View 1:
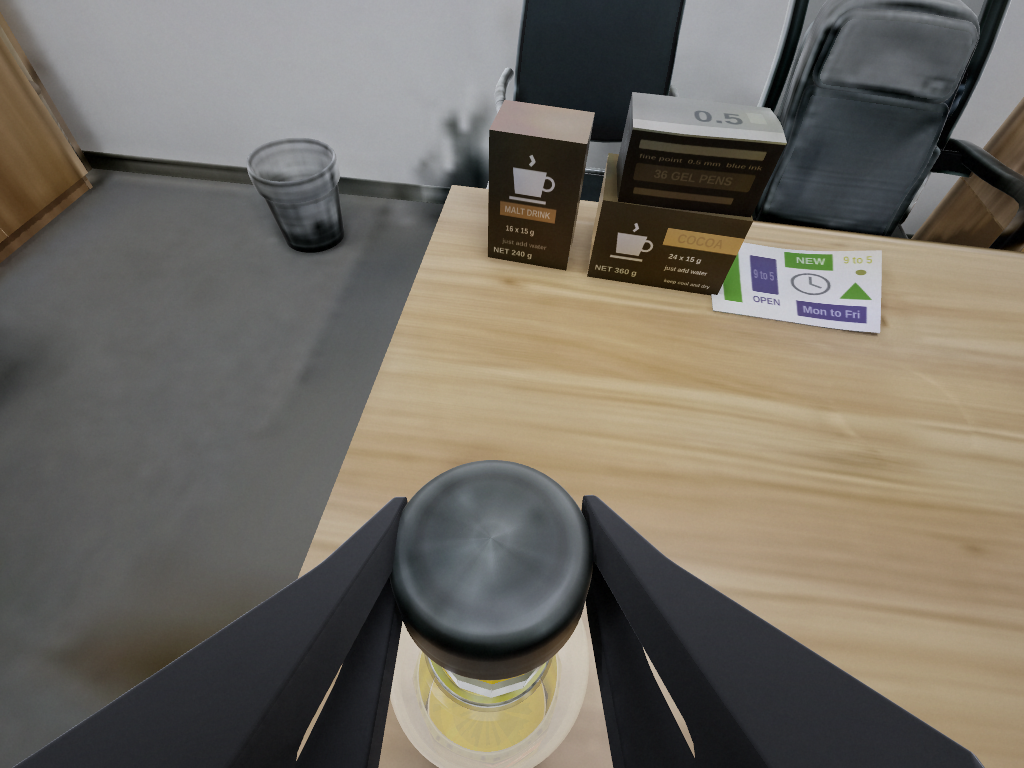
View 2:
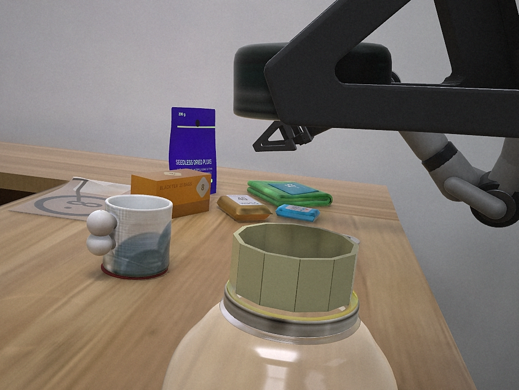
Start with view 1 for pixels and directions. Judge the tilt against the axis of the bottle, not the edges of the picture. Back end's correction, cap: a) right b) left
a
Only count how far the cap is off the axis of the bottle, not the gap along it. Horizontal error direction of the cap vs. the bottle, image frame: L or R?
L
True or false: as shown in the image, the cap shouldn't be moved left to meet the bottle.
True
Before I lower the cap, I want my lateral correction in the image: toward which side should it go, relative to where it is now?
The right.
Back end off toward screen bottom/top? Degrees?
Toward screen top, 5.3°
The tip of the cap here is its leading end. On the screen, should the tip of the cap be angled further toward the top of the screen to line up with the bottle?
Yes
